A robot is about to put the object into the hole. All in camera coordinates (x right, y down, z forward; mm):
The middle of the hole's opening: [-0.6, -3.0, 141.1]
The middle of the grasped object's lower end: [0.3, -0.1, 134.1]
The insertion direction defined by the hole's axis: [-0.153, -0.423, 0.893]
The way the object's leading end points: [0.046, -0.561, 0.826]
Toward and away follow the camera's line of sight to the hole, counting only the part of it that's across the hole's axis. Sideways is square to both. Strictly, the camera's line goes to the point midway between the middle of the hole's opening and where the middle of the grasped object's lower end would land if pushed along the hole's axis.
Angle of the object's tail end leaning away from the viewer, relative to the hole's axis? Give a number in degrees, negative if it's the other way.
5

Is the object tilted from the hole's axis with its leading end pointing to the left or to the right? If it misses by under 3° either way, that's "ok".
Right

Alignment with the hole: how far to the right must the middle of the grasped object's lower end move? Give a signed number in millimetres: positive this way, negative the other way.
0

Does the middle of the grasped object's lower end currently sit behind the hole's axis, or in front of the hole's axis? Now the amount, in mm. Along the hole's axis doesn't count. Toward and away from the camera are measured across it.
0 mm
